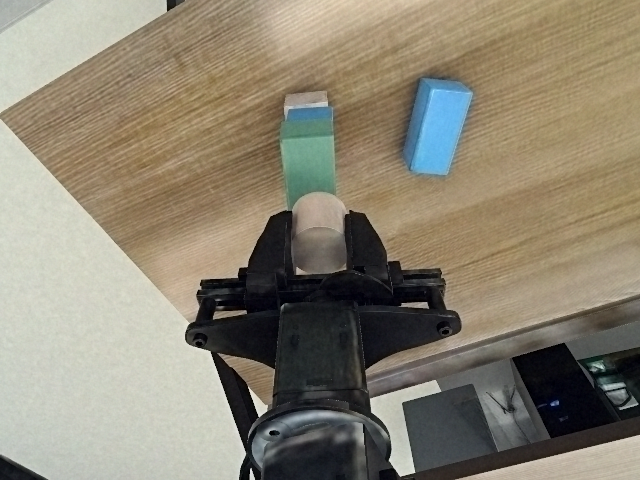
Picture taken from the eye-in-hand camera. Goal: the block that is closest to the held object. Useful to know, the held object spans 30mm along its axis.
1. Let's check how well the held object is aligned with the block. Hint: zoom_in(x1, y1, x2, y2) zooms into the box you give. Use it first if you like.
zoom_in(210, 80, 430, 300)
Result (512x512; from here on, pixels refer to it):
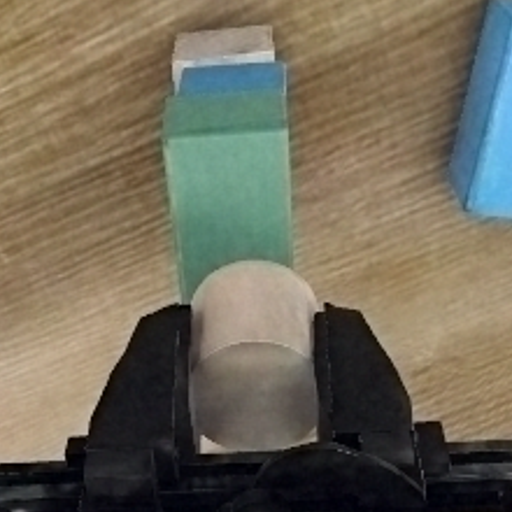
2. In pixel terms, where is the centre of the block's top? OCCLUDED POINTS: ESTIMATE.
(234, 250)
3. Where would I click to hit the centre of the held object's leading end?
(254, 314)
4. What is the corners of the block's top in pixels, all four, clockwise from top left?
(160, 136), (288, 129), (297, 349), (186, 355)
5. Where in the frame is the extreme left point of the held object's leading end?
(189, 314)
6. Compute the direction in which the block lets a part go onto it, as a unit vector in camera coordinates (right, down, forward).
[-0.01, -0.57, 0.82]
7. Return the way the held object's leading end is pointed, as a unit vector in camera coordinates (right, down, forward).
[-0.01, -0.61, 0.79]
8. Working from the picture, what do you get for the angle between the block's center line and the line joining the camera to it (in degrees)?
27°
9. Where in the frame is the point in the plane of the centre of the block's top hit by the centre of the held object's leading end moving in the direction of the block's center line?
(252, 244)
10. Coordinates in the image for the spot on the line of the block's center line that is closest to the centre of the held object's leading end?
(232, 320)
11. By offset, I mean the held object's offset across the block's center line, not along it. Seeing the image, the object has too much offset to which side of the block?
The right
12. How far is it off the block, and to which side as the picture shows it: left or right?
5 mm to the right
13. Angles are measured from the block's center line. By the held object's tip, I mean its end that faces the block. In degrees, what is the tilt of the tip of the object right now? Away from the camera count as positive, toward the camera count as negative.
-3°
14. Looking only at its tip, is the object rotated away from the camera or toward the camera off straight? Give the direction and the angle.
Toward the camera, 3°
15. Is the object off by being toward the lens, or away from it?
Toward the lens, 2 mm.
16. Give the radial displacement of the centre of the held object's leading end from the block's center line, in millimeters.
5 mm
